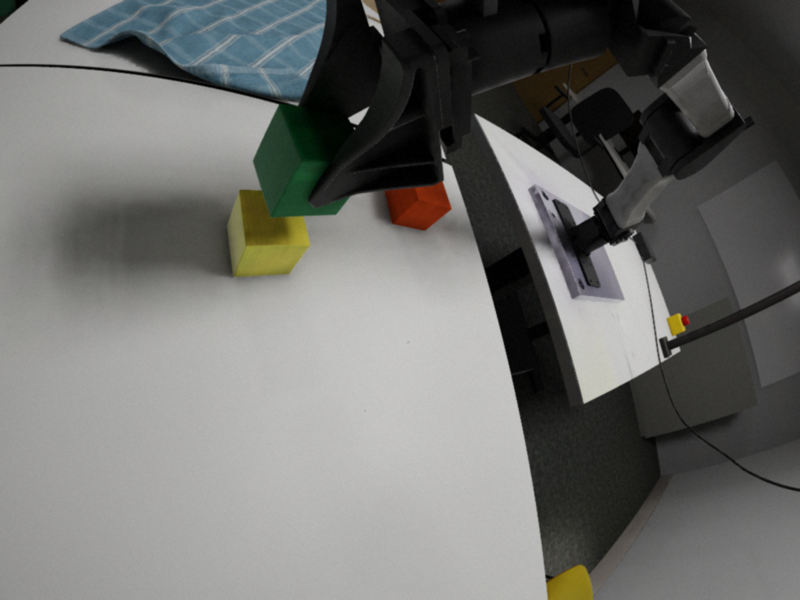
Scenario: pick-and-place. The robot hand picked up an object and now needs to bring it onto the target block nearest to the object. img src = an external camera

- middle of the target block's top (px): (274, 216)
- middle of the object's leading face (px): (293, 187)
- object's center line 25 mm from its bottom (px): (309, 162)
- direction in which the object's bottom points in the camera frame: [-0.58, 0.43, 0.69]
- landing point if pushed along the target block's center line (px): (278, 215)
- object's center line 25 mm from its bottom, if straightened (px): (308, 163)
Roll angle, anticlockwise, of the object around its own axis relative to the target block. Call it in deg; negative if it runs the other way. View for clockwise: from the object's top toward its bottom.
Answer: 7
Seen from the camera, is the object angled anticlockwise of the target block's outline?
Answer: Yes
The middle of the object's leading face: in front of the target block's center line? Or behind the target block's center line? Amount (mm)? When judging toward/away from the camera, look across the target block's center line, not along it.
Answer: 2.7 mm behind
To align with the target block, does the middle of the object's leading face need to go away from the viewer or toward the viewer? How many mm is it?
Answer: 2.7 mm toward
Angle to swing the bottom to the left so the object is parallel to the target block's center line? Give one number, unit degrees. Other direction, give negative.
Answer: 0
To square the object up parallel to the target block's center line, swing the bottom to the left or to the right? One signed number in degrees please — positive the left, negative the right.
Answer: 0
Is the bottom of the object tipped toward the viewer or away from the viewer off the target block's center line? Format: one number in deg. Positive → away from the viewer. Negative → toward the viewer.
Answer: -4
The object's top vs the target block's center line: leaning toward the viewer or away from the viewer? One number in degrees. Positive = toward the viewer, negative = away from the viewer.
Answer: -4
